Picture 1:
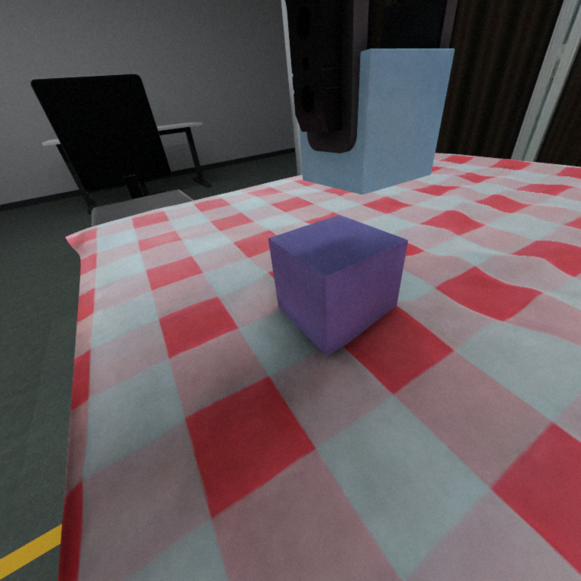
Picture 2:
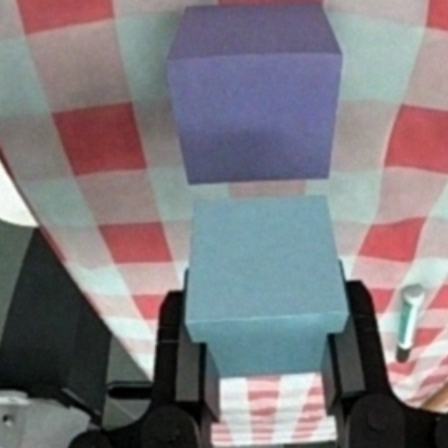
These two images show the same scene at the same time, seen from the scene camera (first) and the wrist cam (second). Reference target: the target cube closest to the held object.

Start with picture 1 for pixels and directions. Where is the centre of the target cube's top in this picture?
[333, 238]
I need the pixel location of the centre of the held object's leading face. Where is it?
[363, 177]
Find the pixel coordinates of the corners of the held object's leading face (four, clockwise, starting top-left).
[302, 180], [363, 165], [431, 174], [362, 195]
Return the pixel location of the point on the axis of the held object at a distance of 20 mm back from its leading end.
[366, 118]
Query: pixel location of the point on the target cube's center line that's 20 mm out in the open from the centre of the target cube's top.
[333, 199]
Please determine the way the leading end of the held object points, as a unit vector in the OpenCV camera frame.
[0.09, 0.83, 0.56]
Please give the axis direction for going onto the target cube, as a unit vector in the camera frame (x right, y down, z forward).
[0.09, 0.82, 0.57]
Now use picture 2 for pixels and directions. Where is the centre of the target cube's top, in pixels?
[256, 125]
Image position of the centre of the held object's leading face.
[261, 238]
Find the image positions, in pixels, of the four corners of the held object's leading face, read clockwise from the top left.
[194, 200], [326, 193], [315, 270], [210, 275]
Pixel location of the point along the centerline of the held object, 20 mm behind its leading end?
[265, 297]
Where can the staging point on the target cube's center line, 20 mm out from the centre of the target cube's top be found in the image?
[257, 167]
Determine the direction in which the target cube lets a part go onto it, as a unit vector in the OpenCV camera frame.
[-0.07, -0.83, 0.55]
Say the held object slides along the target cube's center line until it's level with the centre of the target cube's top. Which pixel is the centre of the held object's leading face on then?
[258, 166]
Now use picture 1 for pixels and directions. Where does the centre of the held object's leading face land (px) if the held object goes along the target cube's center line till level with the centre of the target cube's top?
[359, 250]
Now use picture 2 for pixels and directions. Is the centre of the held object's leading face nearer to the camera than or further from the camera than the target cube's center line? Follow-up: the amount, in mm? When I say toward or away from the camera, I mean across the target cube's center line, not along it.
17.6 mm further
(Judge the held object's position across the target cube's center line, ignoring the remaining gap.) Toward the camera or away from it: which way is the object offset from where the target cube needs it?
Away
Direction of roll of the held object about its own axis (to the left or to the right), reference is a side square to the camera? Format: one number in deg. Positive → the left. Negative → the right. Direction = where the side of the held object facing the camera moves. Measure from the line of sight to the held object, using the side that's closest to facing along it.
-1
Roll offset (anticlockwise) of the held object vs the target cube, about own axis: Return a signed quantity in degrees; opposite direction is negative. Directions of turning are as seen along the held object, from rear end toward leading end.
0
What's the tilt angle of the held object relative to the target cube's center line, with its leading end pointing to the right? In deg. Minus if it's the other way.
-1
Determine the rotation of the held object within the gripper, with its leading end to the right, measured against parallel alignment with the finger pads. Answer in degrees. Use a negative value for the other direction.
-1
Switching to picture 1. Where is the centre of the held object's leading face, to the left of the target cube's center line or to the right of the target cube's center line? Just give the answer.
right
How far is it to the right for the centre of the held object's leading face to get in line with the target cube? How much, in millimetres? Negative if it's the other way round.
-12.2
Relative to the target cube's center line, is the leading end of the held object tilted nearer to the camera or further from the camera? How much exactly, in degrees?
1° nearer
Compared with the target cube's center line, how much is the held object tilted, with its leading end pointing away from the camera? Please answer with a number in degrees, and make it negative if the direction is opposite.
-1
